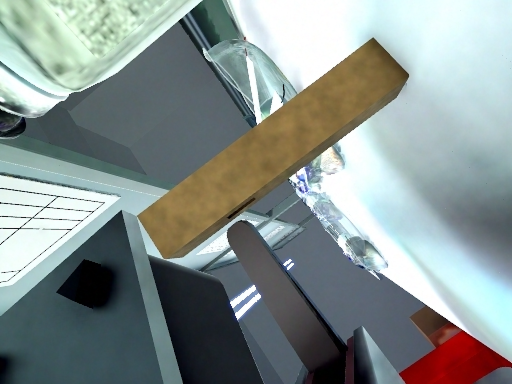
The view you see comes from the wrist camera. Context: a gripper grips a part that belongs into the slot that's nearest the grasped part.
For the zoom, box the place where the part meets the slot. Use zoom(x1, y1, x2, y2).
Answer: zoom(190, 170, 330, 310)
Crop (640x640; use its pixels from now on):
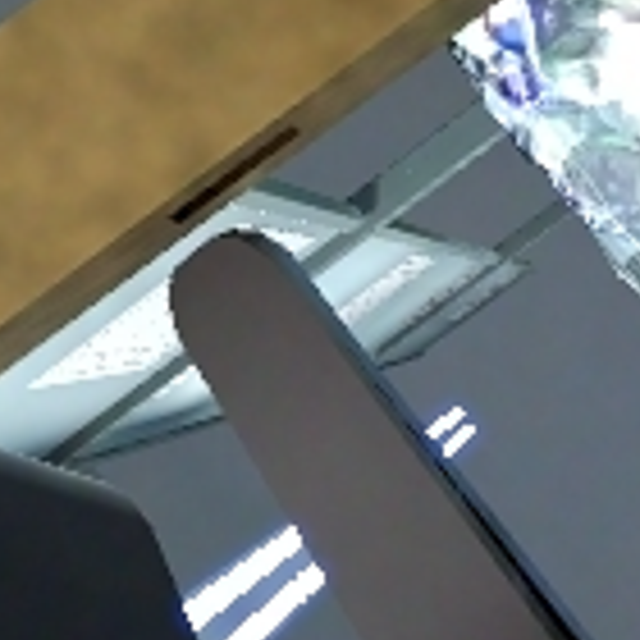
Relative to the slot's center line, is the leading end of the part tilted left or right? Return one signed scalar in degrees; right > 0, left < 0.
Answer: +0.1
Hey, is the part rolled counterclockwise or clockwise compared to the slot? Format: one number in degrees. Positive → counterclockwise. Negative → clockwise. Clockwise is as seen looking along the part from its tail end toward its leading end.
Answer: +20.3
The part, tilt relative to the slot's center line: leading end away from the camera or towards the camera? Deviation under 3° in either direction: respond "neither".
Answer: neither
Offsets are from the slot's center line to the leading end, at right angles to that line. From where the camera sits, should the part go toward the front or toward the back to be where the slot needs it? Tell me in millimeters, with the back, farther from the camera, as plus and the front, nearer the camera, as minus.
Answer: +2.9 mm
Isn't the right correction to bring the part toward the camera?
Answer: No
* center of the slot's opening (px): (234, 175)
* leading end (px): (202, 249)
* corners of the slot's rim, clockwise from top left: (165, 219), (292, 124), (301, 132), (179, 224)
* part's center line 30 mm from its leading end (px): (453, 607)
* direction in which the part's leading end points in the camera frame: [-0.58, -0.78, 0.23]
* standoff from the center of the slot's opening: 3.7 mm
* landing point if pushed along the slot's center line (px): (174, 208)
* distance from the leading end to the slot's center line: 5.8 mm
